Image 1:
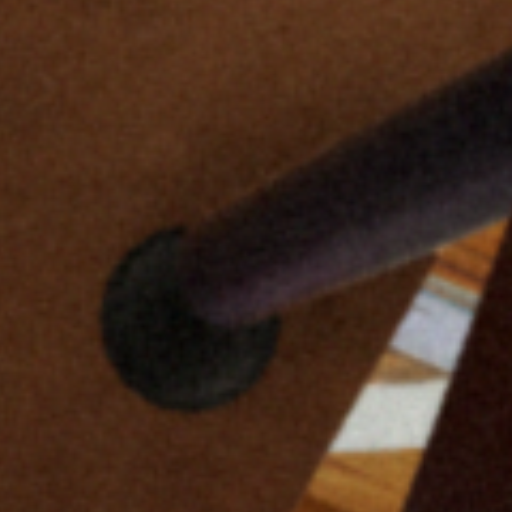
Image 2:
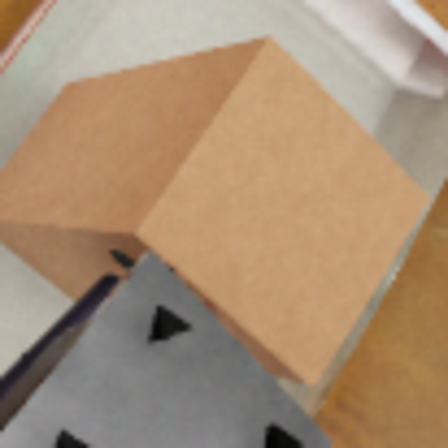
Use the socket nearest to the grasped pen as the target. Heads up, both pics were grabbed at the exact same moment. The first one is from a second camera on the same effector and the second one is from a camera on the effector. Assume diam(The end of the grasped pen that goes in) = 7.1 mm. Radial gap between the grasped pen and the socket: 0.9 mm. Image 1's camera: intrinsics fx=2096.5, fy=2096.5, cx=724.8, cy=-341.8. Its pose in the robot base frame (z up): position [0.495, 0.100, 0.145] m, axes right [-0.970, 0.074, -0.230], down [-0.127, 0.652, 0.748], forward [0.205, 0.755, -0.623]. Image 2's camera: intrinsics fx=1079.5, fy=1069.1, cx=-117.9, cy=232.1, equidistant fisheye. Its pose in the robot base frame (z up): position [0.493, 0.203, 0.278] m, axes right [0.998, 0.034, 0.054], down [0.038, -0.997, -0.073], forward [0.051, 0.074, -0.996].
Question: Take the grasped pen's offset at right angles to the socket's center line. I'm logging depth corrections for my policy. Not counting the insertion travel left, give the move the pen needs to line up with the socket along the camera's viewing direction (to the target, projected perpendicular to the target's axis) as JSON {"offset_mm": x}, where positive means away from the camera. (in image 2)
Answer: {"offset_mm": -1.9}
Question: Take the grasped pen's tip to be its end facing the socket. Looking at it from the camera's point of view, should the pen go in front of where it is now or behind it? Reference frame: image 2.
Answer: front
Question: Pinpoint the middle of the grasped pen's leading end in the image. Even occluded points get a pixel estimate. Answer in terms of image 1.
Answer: (220, 271)
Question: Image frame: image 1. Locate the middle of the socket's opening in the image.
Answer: (192, 316)
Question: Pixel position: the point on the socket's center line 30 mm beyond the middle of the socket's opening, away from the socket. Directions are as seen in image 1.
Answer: (393, 165)
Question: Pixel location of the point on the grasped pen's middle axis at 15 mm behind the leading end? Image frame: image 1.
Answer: (354, 207)
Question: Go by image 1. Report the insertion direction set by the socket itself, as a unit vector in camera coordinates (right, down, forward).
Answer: [-0.49, 0.46, 0.74]
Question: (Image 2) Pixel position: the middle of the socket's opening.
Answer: (135, 268)
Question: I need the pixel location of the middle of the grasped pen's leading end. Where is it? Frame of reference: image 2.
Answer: (122, 283)
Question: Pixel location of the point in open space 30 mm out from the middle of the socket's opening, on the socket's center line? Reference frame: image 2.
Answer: (28, 415)
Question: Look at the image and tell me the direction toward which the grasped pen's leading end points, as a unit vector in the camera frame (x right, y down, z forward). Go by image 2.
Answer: [0.71, -0.70, 0.05]
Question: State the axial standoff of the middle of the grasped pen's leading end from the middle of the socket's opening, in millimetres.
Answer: 3.0
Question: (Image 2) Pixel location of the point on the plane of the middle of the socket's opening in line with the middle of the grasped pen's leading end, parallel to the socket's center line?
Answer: (132, 269)
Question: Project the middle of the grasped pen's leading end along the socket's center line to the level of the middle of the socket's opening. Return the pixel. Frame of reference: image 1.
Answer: (204, 284)
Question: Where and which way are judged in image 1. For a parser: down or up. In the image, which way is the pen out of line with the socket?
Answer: up
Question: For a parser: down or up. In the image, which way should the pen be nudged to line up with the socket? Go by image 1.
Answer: down
